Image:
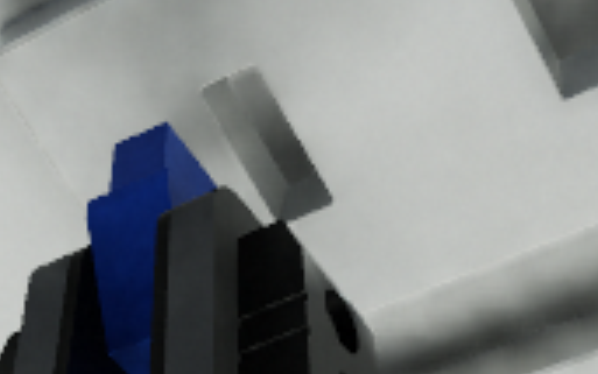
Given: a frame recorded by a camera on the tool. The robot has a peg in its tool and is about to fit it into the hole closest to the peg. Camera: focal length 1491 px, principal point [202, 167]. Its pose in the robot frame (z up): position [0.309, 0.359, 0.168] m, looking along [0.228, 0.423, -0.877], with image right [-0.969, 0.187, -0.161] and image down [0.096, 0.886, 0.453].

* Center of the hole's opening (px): [267, 147]
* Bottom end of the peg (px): [184, 188]
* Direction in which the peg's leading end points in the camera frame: [0.03, -0.67, 0.74]
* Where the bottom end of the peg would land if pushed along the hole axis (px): [199, 147]
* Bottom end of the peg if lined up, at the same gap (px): [255, 188]
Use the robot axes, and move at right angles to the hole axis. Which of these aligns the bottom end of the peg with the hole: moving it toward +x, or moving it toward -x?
-x
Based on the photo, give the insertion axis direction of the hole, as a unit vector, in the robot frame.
[0.00, 0.00, -1.00]
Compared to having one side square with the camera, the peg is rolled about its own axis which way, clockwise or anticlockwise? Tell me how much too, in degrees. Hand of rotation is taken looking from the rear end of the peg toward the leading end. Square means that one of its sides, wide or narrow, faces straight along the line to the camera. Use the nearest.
Anticlockwise, 33.4°
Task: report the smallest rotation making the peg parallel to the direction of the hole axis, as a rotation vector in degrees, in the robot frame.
[16, 4, 0]
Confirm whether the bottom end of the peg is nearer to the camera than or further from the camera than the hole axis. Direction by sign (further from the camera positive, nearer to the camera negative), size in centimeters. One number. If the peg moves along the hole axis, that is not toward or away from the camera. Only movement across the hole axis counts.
0.3
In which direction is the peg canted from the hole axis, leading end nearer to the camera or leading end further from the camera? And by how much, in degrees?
Nearer, 12.3°
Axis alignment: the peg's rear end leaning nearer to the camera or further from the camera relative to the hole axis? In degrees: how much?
Further, 12.3°
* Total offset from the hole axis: 0.8 cm
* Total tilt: 16.4°
